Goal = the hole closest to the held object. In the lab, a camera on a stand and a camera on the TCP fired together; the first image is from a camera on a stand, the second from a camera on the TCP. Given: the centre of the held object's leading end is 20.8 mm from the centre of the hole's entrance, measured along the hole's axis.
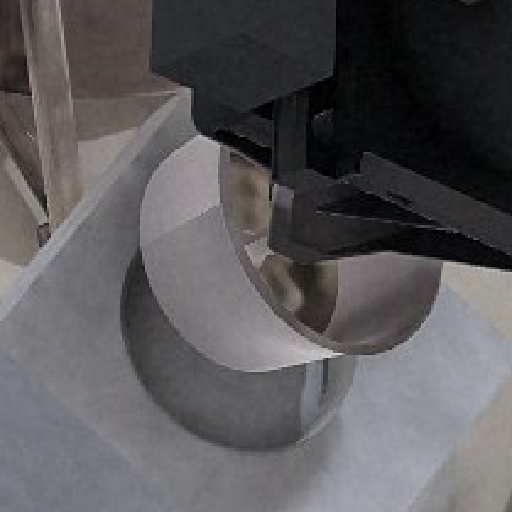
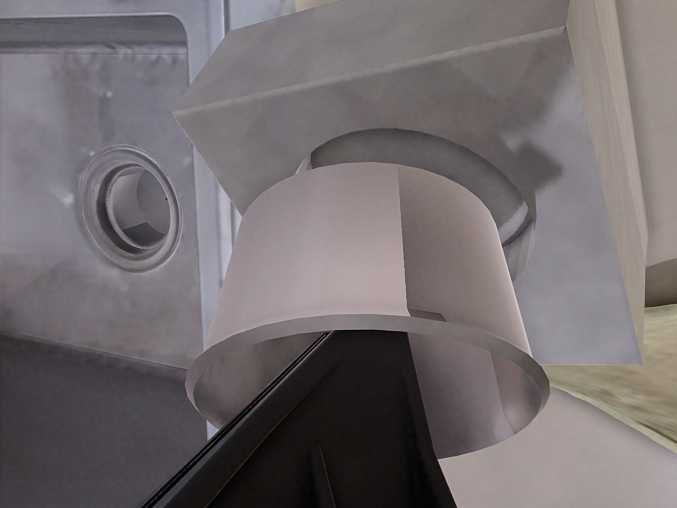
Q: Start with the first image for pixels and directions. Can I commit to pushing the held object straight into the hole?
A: Not yet. Swing the held object's tail end 16.0 degrees left, pivoting on its leading end. Move the held object 11.1 mm right and 9.3 mm down in the image. Then guide it straight in.
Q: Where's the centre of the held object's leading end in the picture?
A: (232, 256)
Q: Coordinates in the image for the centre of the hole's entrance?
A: (240, 326)
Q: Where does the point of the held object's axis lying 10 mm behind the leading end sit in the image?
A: (260, 244)
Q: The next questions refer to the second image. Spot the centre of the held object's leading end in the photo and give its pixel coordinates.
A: (366, 247)
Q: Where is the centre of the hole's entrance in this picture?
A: (407, 227)
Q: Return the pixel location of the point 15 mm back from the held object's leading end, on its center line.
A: (366, 307)
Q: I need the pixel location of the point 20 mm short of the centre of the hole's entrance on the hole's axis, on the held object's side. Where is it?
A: (387, 288)
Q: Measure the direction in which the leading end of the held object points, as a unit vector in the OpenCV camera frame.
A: [0.03, -0.83, 0.56]
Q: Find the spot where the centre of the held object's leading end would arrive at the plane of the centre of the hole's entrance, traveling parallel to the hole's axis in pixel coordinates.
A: (390, 183)
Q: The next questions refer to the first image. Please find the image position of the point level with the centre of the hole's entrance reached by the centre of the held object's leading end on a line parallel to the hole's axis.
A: (197, 283)
